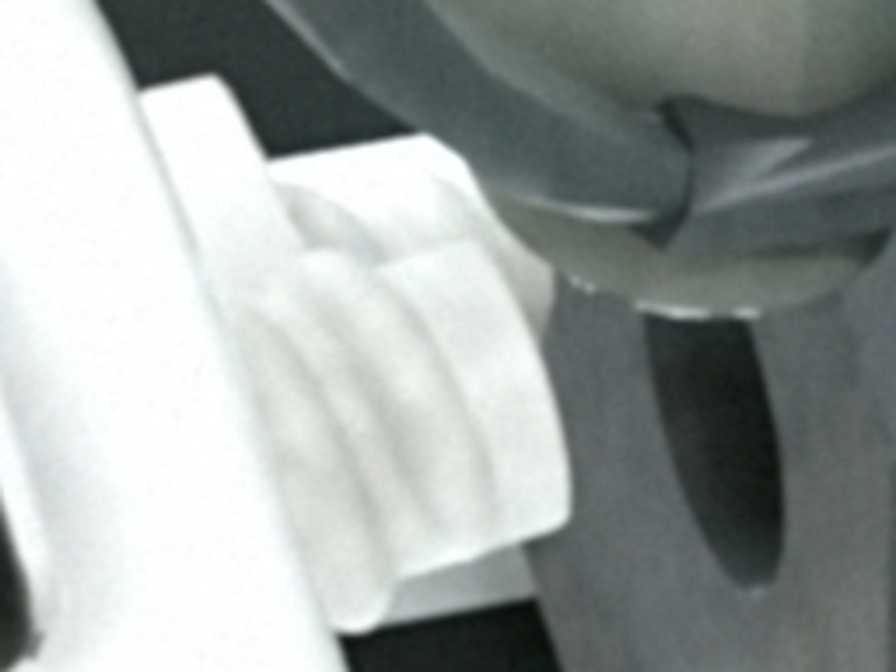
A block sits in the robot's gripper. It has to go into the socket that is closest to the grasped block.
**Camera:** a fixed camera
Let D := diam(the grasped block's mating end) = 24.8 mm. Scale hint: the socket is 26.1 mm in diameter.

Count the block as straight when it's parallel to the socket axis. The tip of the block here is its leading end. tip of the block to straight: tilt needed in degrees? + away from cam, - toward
+4°
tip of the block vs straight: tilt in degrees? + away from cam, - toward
-4°
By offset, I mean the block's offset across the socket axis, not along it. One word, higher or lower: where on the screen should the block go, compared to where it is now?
lower
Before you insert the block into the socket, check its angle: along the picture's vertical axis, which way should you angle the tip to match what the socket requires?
Down
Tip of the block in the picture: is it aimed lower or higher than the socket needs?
higher
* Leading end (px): (517, 381)
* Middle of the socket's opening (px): (713, 404)
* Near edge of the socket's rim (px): (769, 391)
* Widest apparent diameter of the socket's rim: 390 px
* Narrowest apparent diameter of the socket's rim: 112 px
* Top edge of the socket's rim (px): (667, 214)
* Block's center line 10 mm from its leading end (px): (376, 427)
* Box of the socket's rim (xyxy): [642, 215, 785, 593]
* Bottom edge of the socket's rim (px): (759, 593)
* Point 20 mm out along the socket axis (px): (432, 472)
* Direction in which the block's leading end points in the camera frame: [0.92, -0.30, 0.26]
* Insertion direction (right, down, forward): [0.92, -0.22, 0.33]
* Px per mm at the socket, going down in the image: 14.9
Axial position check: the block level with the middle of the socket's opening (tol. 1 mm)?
No
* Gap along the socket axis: 1.3 cm
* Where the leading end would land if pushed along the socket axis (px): (698, 338)
